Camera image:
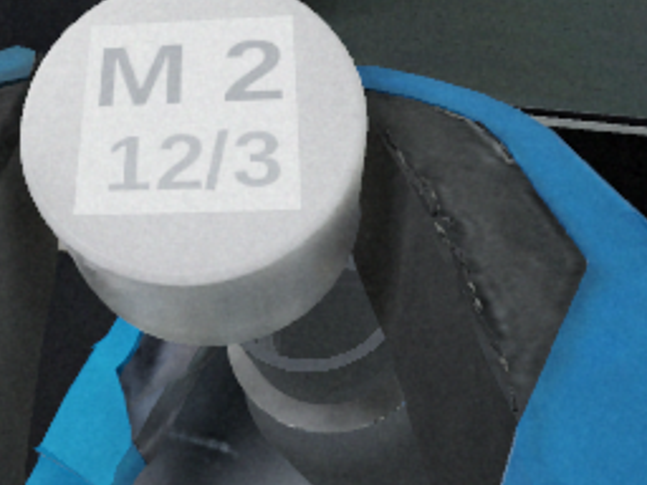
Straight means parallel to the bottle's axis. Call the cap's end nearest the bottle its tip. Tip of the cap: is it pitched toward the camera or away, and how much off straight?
Away, 9°
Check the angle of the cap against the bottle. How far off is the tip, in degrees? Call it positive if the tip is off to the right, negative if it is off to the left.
-6°
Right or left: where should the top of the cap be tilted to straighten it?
left
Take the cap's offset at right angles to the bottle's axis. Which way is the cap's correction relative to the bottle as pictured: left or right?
Right
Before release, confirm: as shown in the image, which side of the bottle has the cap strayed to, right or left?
Left
